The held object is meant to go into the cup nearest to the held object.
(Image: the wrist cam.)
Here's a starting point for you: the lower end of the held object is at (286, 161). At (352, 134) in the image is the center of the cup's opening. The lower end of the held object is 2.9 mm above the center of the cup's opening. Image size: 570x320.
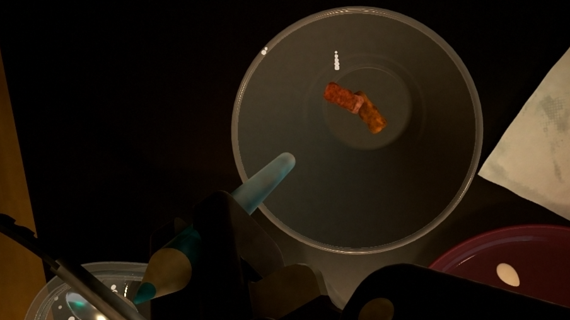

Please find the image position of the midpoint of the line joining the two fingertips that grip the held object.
(217, 240)
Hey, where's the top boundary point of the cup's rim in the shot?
(355, 11)
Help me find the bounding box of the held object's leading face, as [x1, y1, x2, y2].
[277, 152, 295, 170]
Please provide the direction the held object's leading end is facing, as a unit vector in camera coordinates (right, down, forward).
[0.15, -0.15, 0.98]
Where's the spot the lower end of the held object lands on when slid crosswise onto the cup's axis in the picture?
(352, 135)
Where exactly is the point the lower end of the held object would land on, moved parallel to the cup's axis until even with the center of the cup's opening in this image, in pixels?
(287, 160)
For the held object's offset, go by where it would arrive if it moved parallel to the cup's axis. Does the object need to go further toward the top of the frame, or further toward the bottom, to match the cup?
Further toward the top
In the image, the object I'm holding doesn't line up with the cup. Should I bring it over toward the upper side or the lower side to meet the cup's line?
upper
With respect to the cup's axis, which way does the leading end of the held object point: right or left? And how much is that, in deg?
2 deg left
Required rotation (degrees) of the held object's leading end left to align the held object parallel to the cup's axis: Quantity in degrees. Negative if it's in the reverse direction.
-2
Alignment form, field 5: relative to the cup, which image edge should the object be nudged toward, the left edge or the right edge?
Right edge
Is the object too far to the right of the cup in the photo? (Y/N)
N
